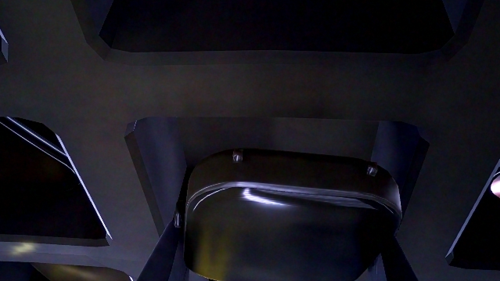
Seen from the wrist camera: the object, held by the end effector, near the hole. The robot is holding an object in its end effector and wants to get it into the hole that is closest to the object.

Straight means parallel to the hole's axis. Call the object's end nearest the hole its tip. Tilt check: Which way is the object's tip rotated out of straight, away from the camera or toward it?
The tip is rotated 2.5° toward the camera.
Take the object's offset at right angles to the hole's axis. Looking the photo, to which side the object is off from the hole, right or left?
Right
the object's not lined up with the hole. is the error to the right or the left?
to the right
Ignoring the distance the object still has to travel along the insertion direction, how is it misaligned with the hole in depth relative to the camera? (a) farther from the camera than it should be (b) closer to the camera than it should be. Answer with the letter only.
b
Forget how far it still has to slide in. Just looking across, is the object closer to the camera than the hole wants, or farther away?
closer
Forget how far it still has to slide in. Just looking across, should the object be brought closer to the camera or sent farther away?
farther away
